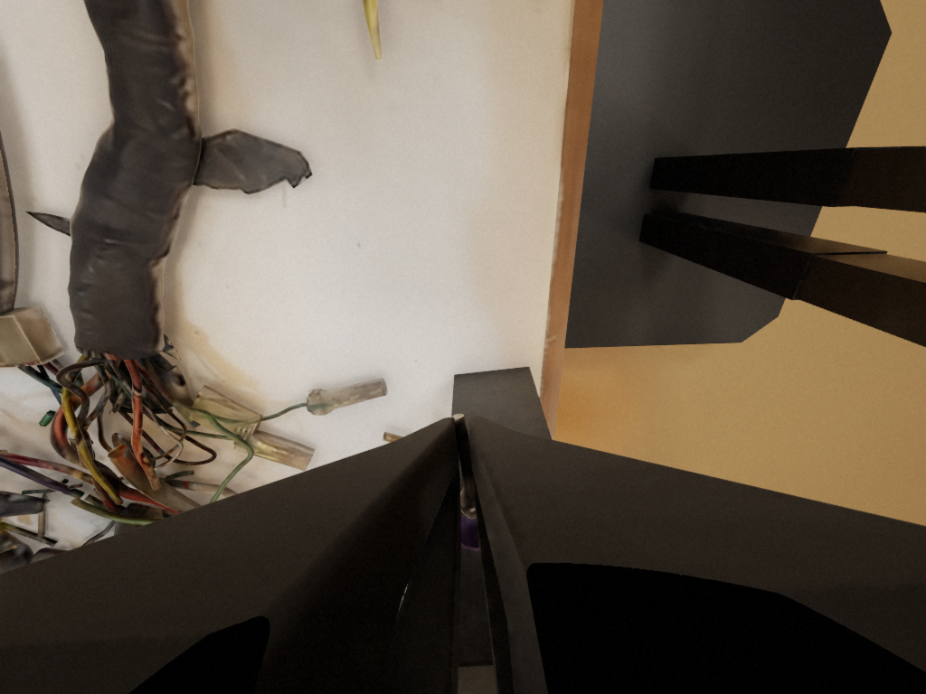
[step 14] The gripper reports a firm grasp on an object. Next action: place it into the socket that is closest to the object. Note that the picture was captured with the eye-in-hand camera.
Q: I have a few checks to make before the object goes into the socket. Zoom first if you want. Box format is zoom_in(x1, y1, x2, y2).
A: zoom_in(350, 370, 570, 590)
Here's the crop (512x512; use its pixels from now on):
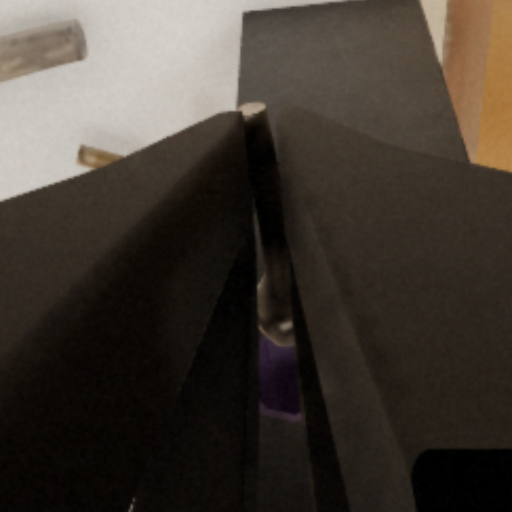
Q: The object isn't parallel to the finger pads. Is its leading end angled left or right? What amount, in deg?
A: 5° right
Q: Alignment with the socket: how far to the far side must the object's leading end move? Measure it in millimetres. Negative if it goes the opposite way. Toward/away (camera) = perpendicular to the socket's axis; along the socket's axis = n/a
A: 2.0
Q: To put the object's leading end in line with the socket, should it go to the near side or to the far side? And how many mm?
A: 2.0 mm to the far side
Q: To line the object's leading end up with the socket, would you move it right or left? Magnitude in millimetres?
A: 0.1 mm left
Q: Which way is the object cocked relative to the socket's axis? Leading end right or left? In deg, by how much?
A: 0°
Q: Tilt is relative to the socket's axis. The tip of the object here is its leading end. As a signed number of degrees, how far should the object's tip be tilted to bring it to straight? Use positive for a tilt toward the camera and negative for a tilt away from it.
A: -15°
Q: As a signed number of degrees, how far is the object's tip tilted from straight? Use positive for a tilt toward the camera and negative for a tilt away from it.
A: +15°
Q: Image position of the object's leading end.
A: (288, 335)
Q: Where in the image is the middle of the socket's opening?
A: (294, 370)
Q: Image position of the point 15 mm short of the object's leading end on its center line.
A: (265, 210)
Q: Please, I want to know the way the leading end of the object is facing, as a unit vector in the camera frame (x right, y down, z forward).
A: [0.17, 0.96, 0.20]
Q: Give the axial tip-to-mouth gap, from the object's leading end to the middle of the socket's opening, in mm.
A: 8.5
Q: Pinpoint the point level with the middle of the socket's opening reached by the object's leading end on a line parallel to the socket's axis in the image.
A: (297, 386)
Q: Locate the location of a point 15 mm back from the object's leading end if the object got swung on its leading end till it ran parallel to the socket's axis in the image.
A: (270, 233)
